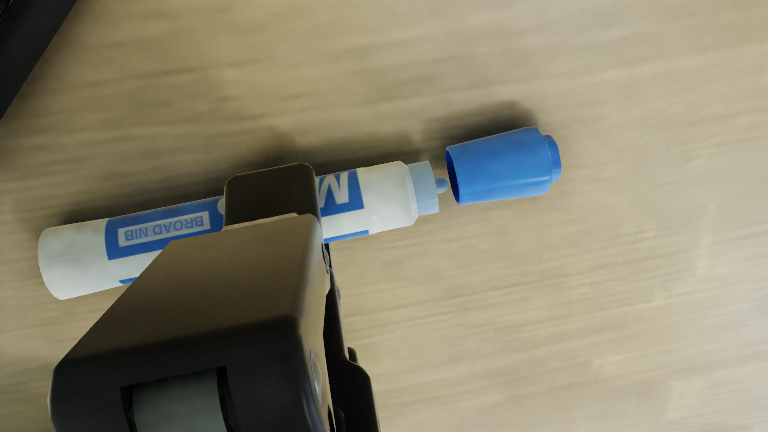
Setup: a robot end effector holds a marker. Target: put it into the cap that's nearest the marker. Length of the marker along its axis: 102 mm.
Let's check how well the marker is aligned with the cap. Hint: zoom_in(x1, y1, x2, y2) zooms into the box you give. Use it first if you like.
zoom_in(310, 100, 530, 320)
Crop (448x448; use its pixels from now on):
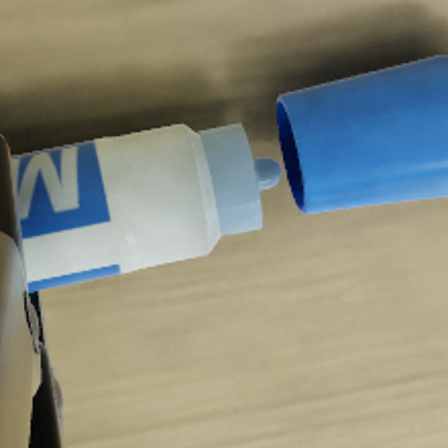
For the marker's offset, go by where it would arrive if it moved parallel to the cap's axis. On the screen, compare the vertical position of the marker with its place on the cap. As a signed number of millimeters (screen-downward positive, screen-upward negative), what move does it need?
-1.5 mm
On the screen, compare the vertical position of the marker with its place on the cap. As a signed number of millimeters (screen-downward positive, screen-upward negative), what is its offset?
+1.5 mm
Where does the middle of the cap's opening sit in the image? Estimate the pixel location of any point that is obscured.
(290, 155)
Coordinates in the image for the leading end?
(281, 169)
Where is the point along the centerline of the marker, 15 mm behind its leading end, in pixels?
(165, 192)
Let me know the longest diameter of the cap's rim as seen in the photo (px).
110 px
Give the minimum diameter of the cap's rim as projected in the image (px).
16 px
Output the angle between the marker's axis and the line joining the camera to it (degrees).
82°
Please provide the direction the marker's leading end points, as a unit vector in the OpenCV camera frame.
[0.98, -0.20, 0.04]
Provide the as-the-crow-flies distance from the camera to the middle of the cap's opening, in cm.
18.4 cm
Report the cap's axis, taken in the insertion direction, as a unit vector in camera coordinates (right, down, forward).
[0.98, -0.20, 0.04]
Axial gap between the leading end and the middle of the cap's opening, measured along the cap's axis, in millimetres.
1.5 mm
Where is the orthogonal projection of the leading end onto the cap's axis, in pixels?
(278, 157)
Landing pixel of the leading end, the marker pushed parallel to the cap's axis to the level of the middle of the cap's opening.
(292, 167)
